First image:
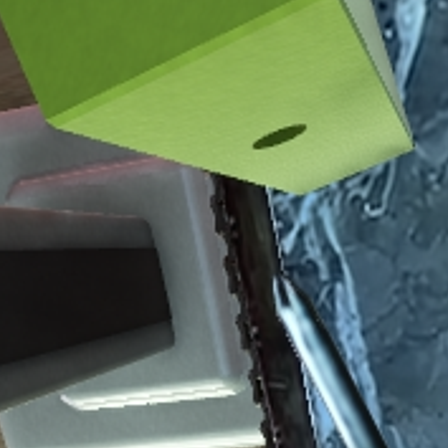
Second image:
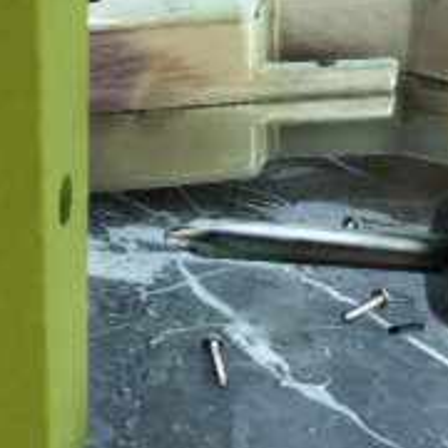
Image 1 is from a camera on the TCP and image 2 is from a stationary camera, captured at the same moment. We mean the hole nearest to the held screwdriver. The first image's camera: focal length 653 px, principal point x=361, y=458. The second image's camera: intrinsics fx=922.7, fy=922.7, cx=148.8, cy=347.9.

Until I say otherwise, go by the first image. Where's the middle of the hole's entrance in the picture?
x=279, y=137

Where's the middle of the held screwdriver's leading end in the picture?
x=276, y=273

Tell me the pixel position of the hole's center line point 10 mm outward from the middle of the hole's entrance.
x=305, y=209

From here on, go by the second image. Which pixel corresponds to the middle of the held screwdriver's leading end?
x=164, y=235

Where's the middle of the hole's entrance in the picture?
x=65, y=200

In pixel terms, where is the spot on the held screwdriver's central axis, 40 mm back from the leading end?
x=440, y=254

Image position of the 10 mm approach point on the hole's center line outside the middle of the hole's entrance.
x=129, y=207

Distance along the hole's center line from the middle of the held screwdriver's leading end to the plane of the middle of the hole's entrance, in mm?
17 mm

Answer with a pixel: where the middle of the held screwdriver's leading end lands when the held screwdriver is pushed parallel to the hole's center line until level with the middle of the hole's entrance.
x=53, y=223

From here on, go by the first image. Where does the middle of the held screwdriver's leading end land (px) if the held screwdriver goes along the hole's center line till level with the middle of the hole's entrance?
x=233, y=158

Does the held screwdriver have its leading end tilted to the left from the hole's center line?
Yes

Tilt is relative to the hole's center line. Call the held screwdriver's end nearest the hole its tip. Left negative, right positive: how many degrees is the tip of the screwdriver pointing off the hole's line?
-7°

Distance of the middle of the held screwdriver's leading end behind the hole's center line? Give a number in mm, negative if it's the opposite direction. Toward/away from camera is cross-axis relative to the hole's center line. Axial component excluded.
2

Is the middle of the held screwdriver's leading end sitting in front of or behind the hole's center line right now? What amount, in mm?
Behind, 2 mm

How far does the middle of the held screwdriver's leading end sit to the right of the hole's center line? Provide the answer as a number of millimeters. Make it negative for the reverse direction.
-7
